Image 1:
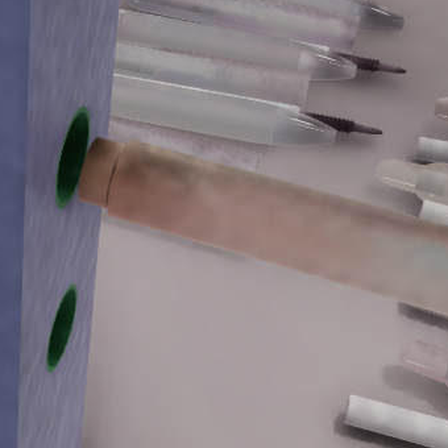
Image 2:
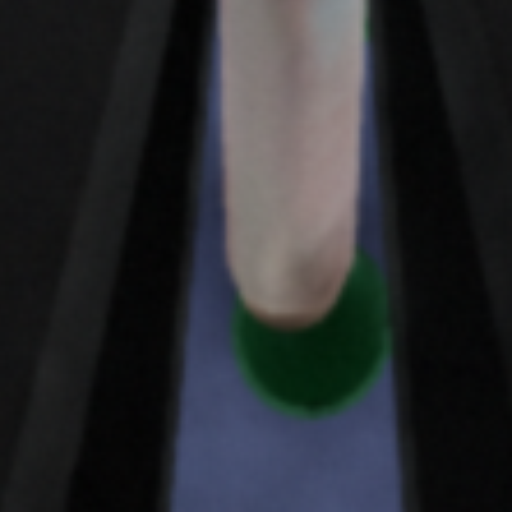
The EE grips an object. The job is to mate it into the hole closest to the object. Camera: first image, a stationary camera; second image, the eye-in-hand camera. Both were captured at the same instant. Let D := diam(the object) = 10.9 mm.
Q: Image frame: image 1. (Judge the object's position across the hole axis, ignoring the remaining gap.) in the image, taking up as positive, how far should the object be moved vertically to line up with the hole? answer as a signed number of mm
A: +1.0 mm
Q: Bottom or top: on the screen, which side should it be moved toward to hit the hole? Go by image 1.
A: top
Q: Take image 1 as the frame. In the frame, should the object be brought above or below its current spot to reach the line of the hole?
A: Above
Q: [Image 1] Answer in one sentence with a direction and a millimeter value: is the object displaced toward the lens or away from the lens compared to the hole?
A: It is displaced 3.5 mm away from the lens.
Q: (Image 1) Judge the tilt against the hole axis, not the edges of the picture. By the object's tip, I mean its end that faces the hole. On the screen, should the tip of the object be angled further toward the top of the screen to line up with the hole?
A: No
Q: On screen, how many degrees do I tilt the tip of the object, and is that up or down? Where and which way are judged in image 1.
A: 2°, down
